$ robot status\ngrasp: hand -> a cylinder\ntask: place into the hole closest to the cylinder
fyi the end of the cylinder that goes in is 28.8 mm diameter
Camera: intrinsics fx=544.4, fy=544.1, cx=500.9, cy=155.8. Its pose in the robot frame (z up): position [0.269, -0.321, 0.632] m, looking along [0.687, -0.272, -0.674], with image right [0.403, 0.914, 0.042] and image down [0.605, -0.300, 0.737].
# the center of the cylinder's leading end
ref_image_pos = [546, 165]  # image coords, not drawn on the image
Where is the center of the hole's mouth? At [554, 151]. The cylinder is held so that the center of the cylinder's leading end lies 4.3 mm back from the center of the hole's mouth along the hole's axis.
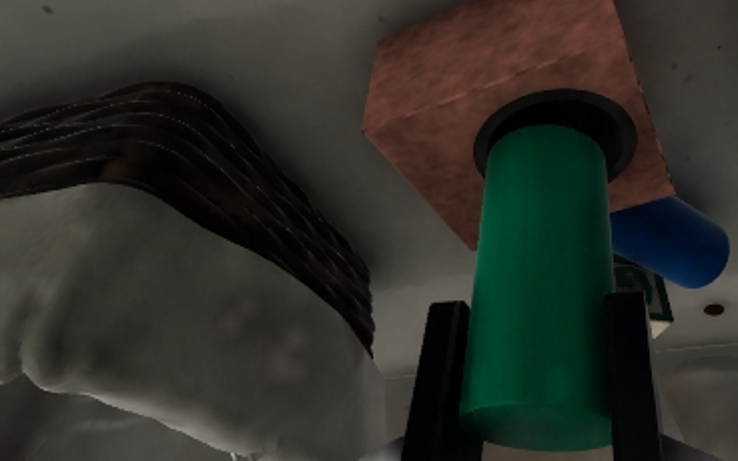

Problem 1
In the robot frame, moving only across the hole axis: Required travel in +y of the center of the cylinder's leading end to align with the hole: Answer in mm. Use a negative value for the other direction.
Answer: 2
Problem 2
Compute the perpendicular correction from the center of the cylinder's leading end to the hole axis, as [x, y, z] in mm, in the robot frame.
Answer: [0.9, 2.5, 0.0]
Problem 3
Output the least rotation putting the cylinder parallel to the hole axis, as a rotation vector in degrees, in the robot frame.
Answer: [-6, 2, 0]
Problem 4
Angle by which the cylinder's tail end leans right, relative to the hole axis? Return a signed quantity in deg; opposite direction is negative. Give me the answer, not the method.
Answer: -6.6
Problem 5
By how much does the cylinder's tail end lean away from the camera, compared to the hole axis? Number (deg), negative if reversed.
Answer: 0.1
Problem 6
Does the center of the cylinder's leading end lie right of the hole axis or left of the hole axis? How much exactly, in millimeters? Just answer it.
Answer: Left, 3 mm
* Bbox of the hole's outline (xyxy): [486, 99, 624, 194]
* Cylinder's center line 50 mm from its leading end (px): [541, 371]
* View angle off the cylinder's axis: 49.5°
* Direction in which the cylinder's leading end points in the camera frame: [0.07, -0.75, 0.66]
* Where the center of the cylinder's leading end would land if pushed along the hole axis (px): [544, 152]
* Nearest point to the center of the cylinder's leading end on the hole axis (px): [556, 164]
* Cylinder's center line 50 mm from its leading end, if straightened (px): [572, 369]
